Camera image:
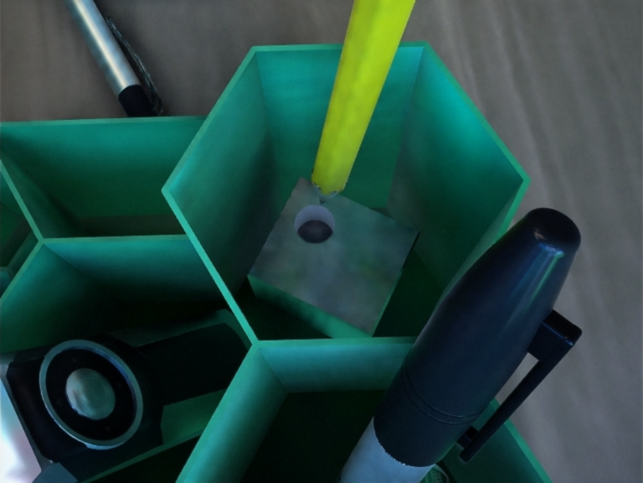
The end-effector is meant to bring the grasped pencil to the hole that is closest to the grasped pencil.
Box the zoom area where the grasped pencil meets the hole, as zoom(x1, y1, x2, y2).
zoom(260, 160, 390, 290)
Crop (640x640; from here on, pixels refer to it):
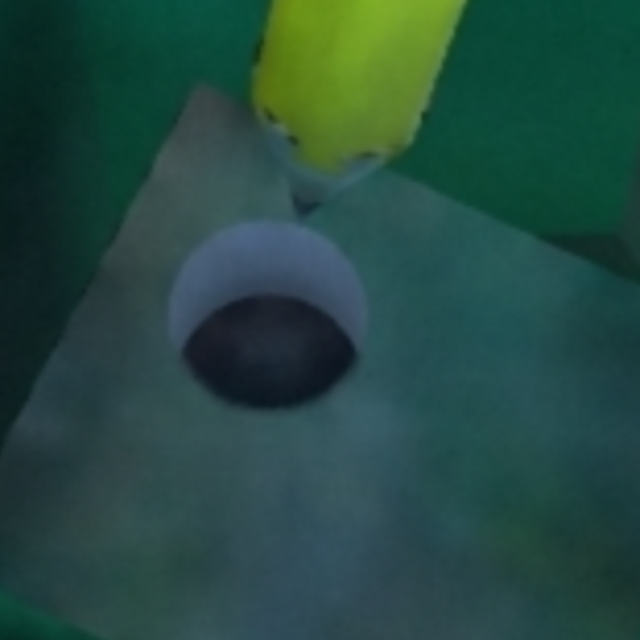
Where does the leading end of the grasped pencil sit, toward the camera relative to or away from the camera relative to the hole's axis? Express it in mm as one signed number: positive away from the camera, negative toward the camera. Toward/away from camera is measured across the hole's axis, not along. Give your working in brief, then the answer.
Lower end at [302, 211], hole at [267, 314]
Gap along the axis ≈ 12.6 mm
Pushed straight in, it lands at [301, 298]
Its miss has a component of 15.7 px away from the camera
Scale that way ≈ 19.54 px/mm
Offset = 15.7 / 19.54 = 0.8 mm
Final answer: 0.8
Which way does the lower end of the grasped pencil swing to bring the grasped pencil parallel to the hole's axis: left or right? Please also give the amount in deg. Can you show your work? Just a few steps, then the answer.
Lower end at [302, 211]
20 mm back along its center line: [352, 51]
If it were straight, that would be at [303, 42]
The difference has a component of 48.2 px right
At about 25.11 px/mm, that's 48.2 / 25.11 = 1.9 mm
Its rear end leans asin(1.9 / 20) = 5° that way, so its lower end points left
Final answer: Right, 5 deg
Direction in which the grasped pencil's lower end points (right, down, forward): [-0.10, 0.27, 0.96]
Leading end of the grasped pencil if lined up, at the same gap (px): [265, 228]
